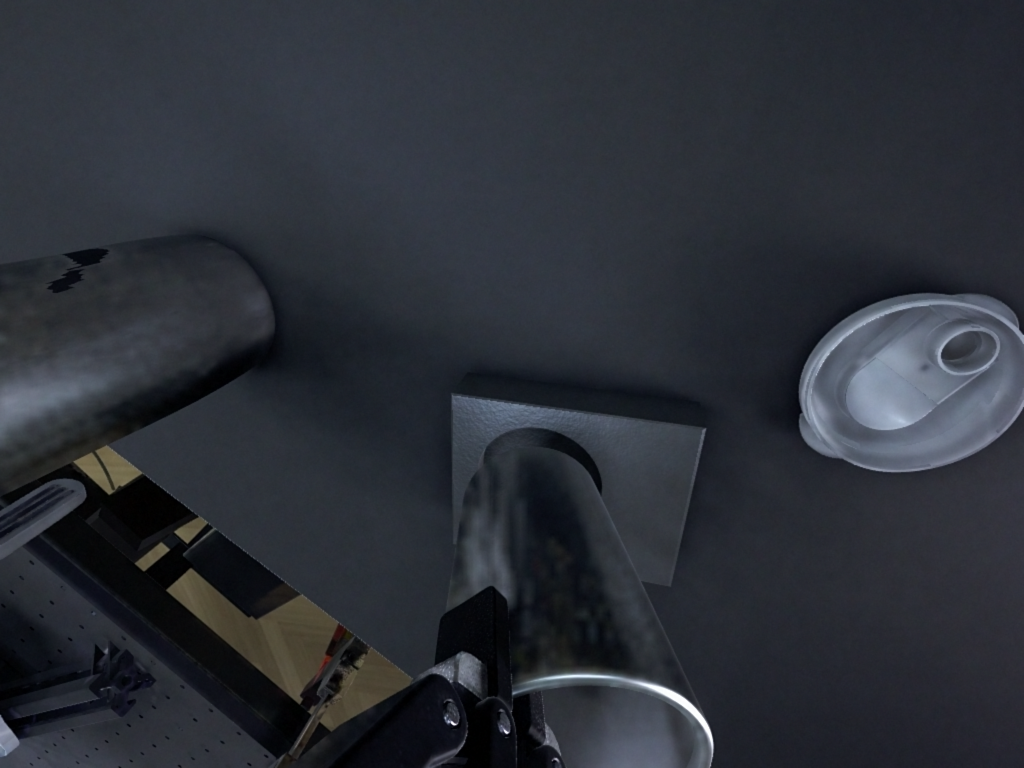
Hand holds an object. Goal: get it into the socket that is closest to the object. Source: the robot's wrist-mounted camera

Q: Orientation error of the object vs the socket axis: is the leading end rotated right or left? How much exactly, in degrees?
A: Left, 16 deg
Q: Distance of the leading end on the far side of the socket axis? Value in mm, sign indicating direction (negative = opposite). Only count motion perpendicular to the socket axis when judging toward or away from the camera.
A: -4.8
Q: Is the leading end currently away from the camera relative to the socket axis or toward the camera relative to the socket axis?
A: Toward
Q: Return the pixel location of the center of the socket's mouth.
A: (537, 483)
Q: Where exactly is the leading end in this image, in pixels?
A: (529, 501)
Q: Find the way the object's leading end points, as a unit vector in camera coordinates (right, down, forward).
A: [-0.06, -0.42, 0.91]
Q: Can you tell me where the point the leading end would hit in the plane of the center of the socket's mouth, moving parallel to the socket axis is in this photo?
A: (538, 476)
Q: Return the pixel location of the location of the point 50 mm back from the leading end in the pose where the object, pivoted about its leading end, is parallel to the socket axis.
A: (506, 572)
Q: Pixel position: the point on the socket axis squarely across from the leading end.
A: (529, 509)
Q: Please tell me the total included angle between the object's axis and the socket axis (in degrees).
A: 17 deg
